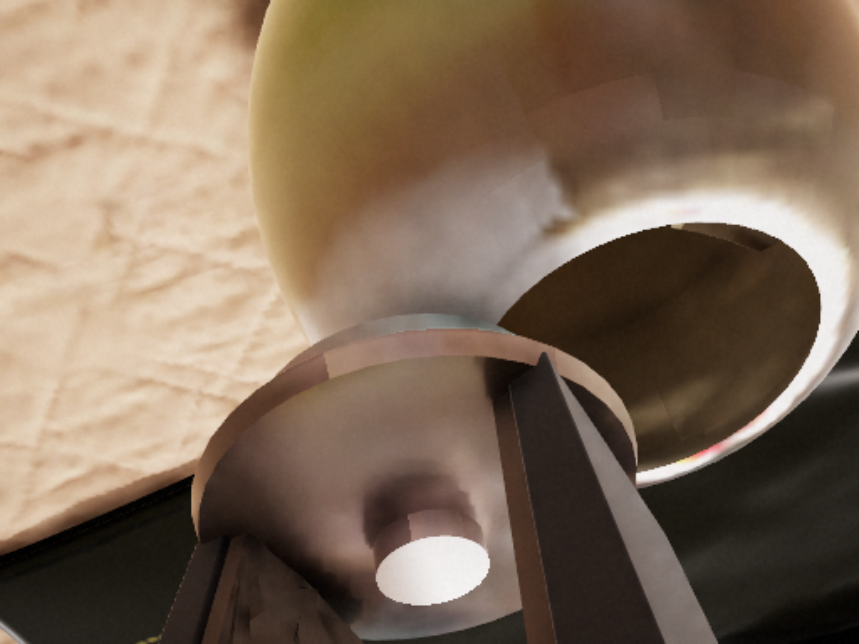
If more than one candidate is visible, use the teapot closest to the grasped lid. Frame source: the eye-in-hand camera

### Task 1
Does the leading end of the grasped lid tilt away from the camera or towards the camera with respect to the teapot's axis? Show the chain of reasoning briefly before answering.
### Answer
Leading end at (409,437)
10 mm back along its center line: (422,509)
If it were straight, that would be at (423,512)
The difference has a component of 3.3 px towards the camera
At about 5.82 px/mm, that's 3.3 / 5.82 = 0.6 mm
Its tail end leans asin(0.6 / 10) = 3° that way, so its leading end points away from the camera
Answer: away

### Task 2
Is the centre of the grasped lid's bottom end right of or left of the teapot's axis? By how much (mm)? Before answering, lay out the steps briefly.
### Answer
Leading end at (409,437), teapot at (646,367)
Gap along the axis ≈ 1.1 mm
Pushed straight in, it lands at (408,430)
Its miss has a component of 245.6 px left
Scale that way ≈ 8.99 px/mm
Offset = 245.6 / 8.99 = 27.3 mm
Answer: 27.3 mm left

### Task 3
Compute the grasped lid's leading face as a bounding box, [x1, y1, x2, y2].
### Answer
[248, 314, 564, 536]

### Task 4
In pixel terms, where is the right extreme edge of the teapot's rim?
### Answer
(822,311)

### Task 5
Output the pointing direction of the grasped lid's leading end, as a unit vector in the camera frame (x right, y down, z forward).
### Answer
[-0.15, -0.63, 0.76]
